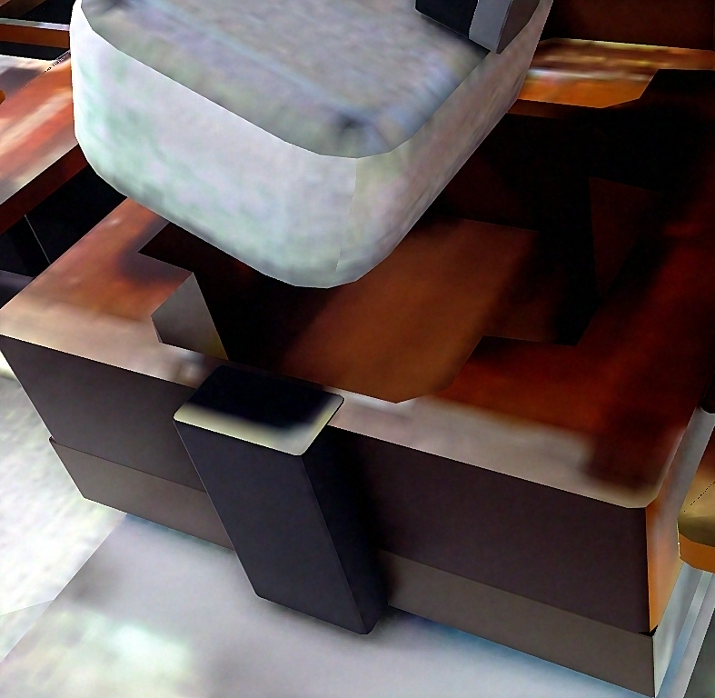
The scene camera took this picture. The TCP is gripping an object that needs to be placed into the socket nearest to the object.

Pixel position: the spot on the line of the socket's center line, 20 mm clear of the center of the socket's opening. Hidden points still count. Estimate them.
(372, 130)
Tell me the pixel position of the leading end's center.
(317, 119)
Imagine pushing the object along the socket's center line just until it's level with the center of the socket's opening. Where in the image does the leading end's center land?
(343, 215)
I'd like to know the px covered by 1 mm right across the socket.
5.2
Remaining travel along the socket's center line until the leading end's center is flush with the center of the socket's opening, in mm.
21 mm
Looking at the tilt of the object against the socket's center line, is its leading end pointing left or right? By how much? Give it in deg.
Left, 20°
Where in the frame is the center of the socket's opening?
(393, 222)
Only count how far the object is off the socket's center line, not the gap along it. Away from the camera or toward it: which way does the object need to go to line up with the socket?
toward
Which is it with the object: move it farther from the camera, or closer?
Move it closer to the camera, 6 mm.
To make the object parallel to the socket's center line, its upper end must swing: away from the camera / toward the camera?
Away
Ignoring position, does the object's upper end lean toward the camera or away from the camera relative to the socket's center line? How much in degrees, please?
Toward, 15°
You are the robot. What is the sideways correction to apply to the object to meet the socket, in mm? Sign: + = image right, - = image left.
+9 mm
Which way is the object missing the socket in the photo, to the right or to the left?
It's missing it to the left.
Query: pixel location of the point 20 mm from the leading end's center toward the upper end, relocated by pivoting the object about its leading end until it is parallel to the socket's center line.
(289, 14)
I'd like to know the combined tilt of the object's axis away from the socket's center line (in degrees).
24°
